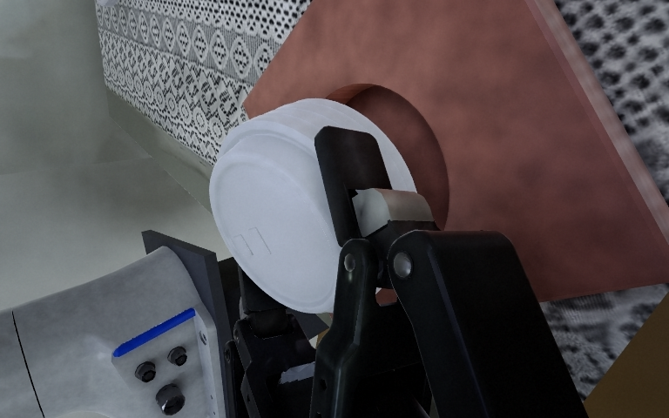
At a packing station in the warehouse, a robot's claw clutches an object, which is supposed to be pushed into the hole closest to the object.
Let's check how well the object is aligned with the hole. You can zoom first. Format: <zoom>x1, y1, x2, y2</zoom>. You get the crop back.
<zoom>150, 0, 560, 410</zoom>
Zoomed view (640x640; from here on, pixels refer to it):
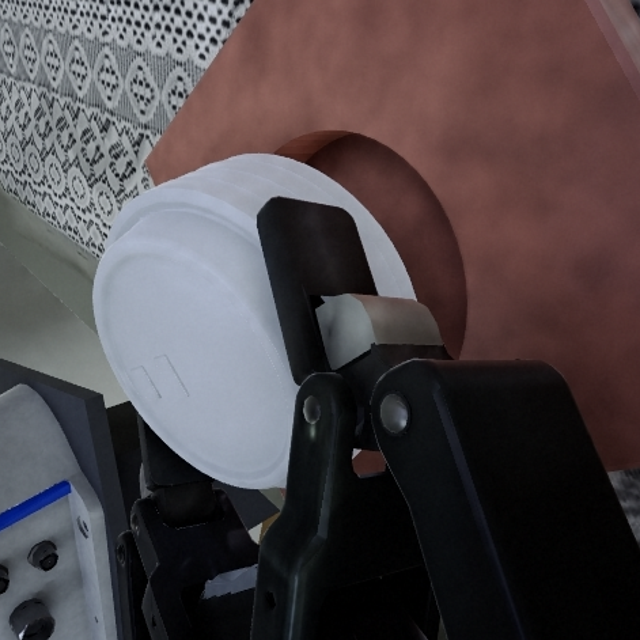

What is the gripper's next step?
Tilt the object's rear end 16° up in the image and 3° away from the camera, pivoting on its leading end. Move the object 6.7 mm toward the camera. Then push it straight in.
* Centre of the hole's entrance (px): (327, 290)
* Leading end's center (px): (285, 303)
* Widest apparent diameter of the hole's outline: 309 px
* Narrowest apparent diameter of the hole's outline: 229 px
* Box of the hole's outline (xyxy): [232, 130, 466, 435]
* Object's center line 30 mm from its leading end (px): (212, 356)
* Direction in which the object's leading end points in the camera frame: [0.58, -0.46, 0.67]
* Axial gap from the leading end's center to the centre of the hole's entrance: 10.5 mm
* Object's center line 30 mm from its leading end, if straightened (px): (196, 326)
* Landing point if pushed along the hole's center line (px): (311, 296)
